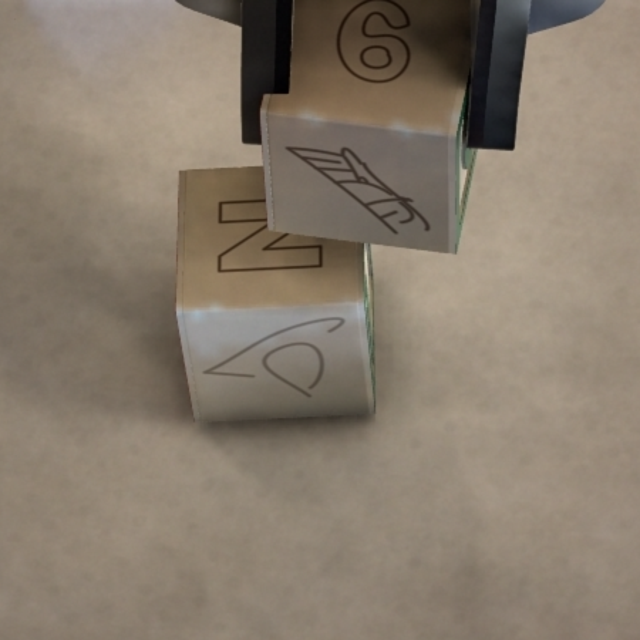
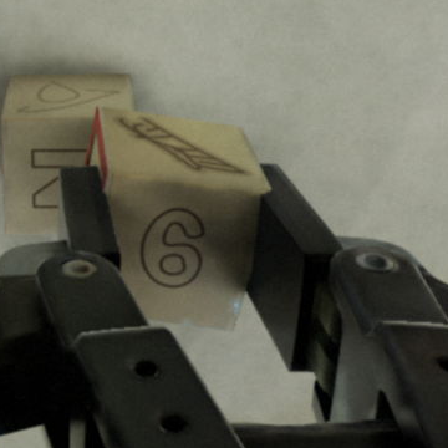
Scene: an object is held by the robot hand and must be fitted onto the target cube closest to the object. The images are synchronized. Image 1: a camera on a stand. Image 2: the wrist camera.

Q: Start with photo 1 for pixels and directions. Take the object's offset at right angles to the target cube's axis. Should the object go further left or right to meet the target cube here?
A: left
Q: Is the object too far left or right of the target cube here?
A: right
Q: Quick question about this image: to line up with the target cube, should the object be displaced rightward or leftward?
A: It should be displaced leftward.
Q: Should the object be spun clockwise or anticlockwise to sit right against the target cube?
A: anticlockwise
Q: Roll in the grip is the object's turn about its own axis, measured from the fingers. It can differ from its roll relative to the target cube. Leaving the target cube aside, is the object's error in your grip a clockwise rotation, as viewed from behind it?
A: Yes
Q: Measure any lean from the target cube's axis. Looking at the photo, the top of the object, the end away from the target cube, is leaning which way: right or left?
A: right
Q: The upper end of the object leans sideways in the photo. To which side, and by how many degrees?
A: Right, 2.2°
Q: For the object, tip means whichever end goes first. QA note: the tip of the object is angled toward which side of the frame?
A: Left
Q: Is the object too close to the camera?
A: No.
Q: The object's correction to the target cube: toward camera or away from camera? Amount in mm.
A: Toward camera, 3 mm.
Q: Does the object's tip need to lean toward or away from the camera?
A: It needs to lean toward the camera.
